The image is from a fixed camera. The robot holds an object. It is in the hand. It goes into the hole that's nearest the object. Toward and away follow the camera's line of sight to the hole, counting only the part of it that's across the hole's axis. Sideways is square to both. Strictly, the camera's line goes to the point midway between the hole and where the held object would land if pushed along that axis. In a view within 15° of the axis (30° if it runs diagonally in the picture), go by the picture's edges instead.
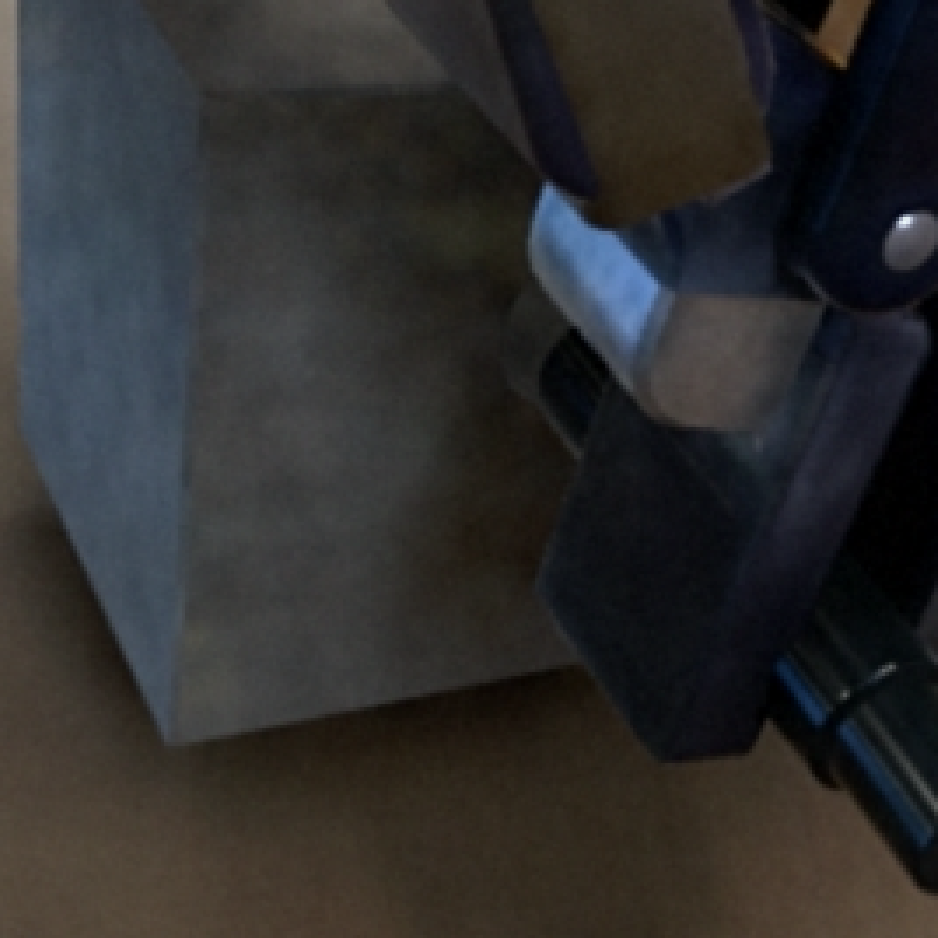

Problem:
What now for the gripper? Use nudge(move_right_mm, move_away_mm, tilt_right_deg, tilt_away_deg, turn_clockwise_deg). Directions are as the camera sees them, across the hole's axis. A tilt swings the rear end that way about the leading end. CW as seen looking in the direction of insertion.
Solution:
nudge(1.4, 0.6, -1, 0, 0)
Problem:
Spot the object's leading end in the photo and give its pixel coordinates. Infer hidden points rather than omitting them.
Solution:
(603, 369)
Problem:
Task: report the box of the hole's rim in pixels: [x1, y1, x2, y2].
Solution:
[500, 243, 683, 410]
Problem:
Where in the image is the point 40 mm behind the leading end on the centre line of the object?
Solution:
(853, 687)
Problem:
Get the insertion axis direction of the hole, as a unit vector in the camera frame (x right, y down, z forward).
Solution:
[-0.52, -0.62, 0.59]
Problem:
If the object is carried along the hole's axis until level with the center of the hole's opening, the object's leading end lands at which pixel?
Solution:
(577, 334)
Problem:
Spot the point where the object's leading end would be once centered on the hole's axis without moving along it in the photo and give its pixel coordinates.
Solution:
(620, 363)
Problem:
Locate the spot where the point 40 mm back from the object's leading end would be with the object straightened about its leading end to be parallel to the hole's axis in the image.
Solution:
(847, 689)
